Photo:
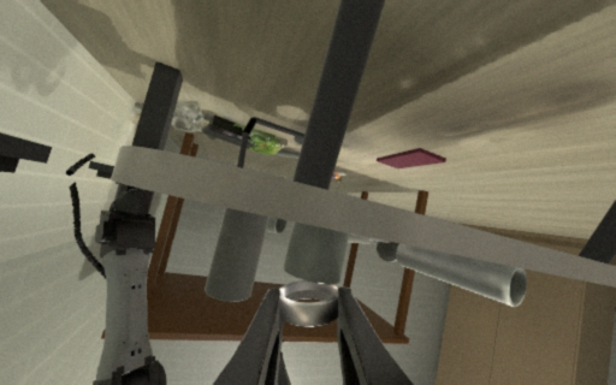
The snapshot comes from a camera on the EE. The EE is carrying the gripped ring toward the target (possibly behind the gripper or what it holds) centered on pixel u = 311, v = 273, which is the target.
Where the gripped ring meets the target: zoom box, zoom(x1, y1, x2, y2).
zoom(260, 220, 390, 350)
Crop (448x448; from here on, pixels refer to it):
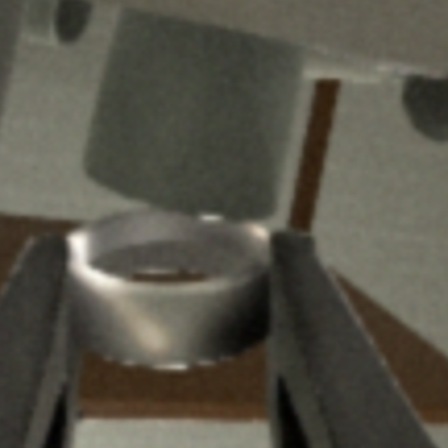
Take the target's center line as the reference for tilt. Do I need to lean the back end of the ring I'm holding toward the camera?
Yes.
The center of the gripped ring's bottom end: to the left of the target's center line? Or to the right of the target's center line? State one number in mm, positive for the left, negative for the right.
0
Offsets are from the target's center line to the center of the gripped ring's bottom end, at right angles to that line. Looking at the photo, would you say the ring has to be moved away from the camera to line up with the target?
Yes
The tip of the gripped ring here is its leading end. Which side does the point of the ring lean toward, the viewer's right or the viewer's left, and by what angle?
The viewer's left, 13°
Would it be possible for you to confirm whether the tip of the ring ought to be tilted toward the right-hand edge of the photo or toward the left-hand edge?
It ought to be tilted toward the right-hand edge.
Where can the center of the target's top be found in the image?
[177, 185]
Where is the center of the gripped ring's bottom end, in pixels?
[169, 243]
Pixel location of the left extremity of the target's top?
[81, 161]
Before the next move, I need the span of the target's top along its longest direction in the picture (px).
202
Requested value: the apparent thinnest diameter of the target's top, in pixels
50
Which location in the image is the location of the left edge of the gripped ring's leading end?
[62, 240]
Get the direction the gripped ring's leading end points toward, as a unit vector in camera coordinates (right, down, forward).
[-0.01, -1.00, 0.03]
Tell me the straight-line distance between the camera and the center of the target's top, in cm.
11.2 cm
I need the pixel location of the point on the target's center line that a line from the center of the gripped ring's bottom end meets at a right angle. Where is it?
[169, 224]
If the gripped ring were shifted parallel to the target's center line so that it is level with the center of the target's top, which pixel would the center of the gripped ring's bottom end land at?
[178, 200]
